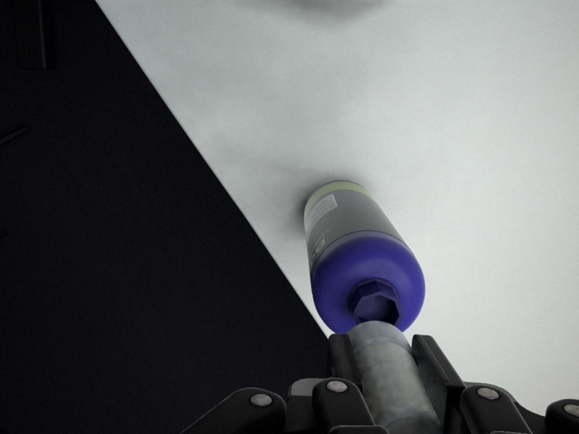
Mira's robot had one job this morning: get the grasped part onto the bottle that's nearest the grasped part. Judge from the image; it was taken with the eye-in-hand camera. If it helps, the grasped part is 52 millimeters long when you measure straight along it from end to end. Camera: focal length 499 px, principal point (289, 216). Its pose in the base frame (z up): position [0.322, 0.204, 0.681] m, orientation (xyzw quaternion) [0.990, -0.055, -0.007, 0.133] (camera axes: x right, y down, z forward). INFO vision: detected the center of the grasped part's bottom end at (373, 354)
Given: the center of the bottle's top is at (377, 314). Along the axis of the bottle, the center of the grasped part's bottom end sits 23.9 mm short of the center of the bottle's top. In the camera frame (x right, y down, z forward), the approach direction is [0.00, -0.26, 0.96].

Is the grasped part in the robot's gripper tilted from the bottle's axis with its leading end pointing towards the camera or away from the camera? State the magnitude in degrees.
6° away
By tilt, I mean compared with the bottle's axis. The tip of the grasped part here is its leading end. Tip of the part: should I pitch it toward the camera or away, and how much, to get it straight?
Toward, 6°
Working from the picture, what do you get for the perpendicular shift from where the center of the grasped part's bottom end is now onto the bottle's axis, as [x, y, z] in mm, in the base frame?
[5.7, 2.7, 0.0]
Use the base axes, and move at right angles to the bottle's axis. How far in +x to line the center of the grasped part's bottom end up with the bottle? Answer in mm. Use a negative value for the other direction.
5.7
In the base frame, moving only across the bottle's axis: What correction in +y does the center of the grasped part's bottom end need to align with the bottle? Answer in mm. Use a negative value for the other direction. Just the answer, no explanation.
2.7
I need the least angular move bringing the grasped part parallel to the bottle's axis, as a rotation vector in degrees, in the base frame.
[6, 0, 0]
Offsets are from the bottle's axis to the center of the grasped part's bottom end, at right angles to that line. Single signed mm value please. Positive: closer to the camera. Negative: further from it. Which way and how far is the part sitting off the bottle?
-1.3
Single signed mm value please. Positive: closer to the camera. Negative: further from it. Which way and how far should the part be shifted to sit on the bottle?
1.3
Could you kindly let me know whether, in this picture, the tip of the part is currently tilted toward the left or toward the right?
The tip is tilted toward the left.
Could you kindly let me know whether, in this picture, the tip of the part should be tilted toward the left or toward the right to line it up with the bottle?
The tip should be tilted toward the right.
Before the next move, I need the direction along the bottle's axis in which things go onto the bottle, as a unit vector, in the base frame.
[0.00, 0.00, -1.00]
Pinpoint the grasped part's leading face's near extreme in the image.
(362, 322)
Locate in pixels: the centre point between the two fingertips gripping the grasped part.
(377, 360)
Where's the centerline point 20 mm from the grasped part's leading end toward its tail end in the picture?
(384, 382)
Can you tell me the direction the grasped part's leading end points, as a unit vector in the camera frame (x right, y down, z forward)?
[0.00, -0.16, 0.99]
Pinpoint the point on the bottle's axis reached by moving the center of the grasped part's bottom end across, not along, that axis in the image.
(389, 345)
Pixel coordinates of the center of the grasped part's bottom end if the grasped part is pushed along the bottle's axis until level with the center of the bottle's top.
(363, 322)
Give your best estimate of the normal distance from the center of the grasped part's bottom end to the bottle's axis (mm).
6.3
